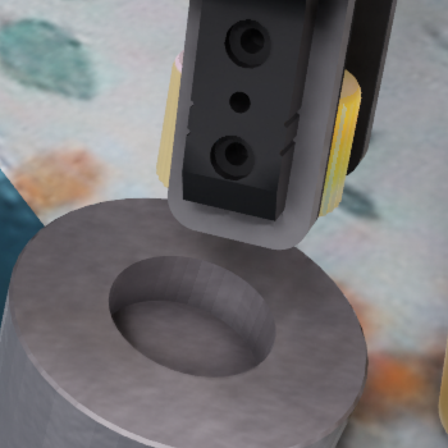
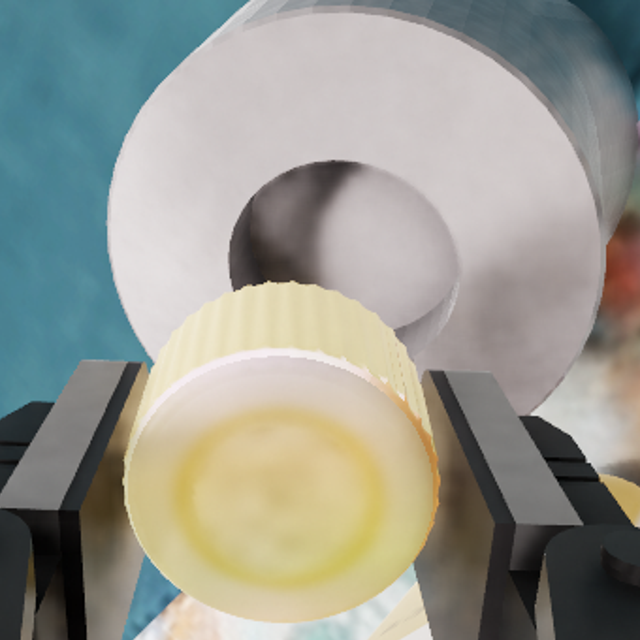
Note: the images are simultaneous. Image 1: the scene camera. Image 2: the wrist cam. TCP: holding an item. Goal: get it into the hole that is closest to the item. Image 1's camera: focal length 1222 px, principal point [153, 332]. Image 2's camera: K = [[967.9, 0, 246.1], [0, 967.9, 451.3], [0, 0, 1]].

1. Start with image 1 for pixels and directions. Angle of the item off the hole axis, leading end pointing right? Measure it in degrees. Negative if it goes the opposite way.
9
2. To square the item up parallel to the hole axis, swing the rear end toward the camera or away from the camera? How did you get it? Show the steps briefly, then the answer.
Leading end at [248, 183]
10 mm back along its center line: [258, 126]
If it were straight, that would be at [265, 134]
The difference has a component of 7.4 px away from the camera
At about 3.37 px/mm, that's 7.4 / 3.37 = 2.2 mm
Its rear end leans asin(2.2 / 10) = 13° that way, so its leading end points toward the camera
Answer: toward
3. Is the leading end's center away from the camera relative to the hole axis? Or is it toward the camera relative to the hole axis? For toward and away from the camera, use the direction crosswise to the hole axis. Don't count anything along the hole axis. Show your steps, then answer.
Image 1: leading end at [248, 183], hole at [193, 313]
Image 2: leading end at [283, 414], hole at [340, 274]
Let g be the gap along the axis, d the offset away from image 1's camera, and s the offset to the right in image 1
s ≈ 1.5 mm
In image 1 it looks 23.2 mm out along the axis: 0.75 g + 0.66 d = 23.2
In image 2 it looks -0.1 mm across the axis (right is positive): 0.9 d + 0.44 s = -0.1
Solving: g = 31.7 mm, d = -0.8 mm
Answer: toward
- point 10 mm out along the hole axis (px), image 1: [207, 273]
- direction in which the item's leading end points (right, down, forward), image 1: [-0.13, 0.86, 0.49]
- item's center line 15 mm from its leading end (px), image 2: [279, 478]
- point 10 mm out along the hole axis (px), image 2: [326, 309]
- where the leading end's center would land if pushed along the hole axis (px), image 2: [335, 285]
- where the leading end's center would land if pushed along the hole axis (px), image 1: [199, 319]
